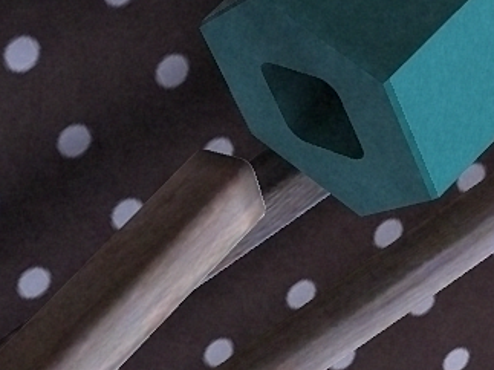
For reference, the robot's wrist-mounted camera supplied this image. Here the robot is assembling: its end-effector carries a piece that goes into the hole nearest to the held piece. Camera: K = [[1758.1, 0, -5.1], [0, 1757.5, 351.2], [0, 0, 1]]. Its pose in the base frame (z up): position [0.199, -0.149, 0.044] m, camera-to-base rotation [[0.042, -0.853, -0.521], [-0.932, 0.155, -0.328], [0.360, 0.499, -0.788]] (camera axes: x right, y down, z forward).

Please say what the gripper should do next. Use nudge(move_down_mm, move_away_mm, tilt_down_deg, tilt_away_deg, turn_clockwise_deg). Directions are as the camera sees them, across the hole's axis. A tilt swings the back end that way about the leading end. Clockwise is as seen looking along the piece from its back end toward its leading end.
nudge(0.5, 3.2, -1, 11, -3)

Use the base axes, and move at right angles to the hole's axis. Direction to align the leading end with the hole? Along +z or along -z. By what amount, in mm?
2.0 mm -z

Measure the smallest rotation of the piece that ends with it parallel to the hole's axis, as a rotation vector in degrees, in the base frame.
[-7, -6, 7]

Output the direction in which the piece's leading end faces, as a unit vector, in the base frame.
[0.37, -0.84, -0.40]

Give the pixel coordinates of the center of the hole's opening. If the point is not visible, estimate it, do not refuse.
[312, 111]

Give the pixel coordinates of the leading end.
[233, 179]

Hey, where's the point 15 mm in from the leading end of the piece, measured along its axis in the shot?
[125, 289]

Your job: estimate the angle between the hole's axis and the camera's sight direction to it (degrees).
65

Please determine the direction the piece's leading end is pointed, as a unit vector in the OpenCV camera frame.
[0.65, -0.65, 0.40]

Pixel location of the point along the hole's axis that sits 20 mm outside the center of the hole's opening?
[159, 261]

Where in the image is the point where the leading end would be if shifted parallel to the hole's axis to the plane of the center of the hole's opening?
[319, 95]

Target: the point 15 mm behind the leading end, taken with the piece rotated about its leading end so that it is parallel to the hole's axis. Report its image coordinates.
[114, 297]
